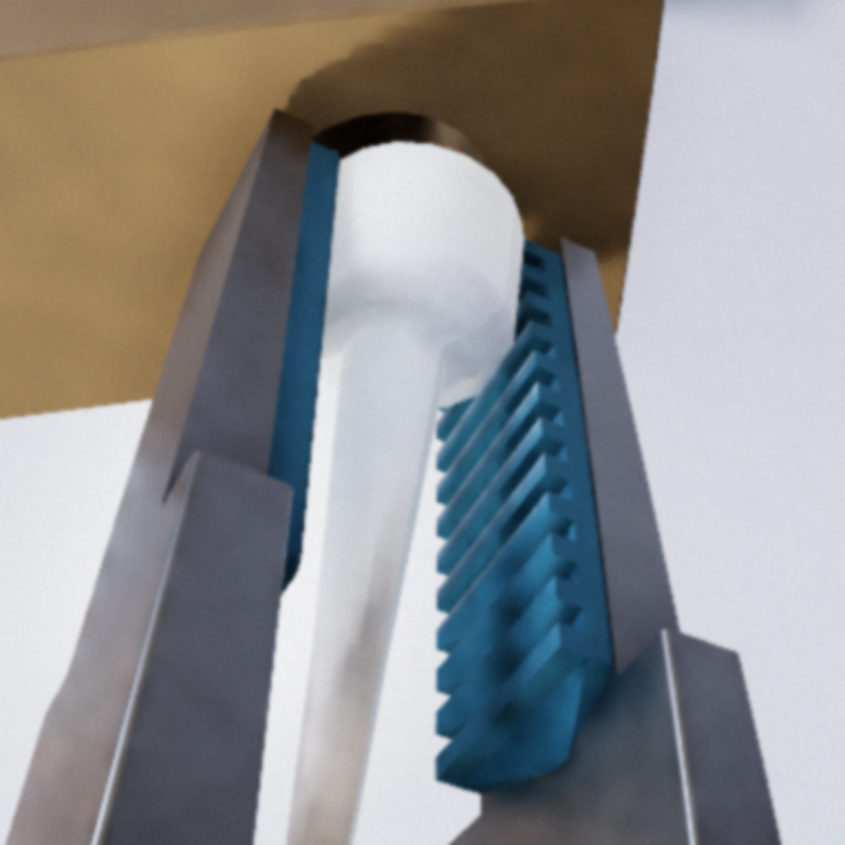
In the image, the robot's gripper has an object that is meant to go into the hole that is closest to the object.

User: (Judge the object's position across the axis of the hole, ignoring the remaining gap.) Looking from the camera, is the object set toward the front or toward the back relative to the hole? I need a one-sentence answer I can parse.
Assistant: It is set toward the front.
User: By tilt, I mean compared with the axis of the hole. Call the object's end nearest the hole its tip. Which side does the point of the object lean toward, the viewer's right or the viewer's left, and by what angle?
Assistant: The viewer's right, 16.8°
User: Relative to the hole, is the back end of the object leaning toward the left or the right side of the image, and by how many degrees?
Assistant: Toward the left side, 16.8 degrees
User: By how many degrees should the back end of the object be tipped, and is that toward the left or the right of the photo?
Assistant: 16.8°, toward the right.
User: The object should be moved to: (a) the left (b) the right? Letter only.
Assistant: a
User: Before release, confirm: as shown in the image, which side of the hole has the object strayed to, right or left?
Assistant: Right
